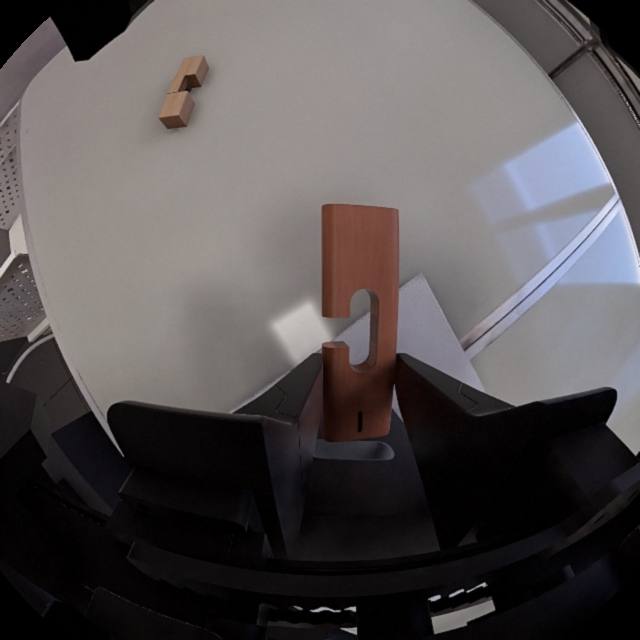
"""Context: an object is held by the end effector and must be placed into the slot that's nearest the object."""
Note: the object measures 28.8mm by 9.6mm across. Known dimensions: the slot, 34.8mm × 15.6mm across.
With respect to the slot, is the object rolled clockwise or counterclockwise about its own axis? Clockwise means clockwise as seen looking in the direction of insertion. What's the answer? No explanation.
Counterclockwise

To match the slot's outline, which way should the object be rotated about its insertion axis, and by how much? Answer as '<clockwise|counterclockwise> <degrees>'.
clockwise 6

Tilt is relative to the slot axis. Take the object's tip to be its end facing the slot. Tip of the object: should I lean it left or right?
Left.

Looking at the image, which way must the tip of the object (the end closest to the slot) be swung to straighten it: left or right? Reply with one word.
left

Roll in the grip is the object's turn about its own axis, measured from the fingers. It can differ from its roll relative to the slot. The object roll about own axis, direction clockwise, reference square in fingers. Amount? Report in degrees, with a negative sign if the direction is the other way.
-9

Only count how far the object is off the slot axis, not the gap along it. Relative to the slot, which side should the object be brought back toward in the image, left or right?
Left

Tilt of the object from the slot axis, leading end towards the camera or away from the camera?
Away

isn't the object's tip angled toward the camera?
no

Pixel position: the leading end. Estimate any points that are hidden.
(356, 433)

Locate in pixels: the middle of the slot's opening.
(351, 449)

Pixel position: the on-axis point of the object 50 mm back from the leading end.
(360, 314)

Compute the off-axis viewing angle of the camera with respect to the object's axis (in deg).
58°

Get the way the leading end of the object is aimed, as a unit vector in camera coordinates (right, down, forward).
[0.00, 0.99, 0.16]

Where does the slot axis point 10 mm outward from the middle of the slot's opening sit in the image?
(354, 429)

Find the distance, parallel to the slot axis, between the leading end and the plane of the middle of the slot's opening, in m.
0.0086 m

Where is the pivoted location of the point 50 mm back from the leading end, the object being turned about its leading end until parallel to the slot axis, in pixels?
(373, 314)

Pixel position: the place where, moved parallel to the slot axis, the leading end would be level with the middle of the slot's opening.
(353, 450)
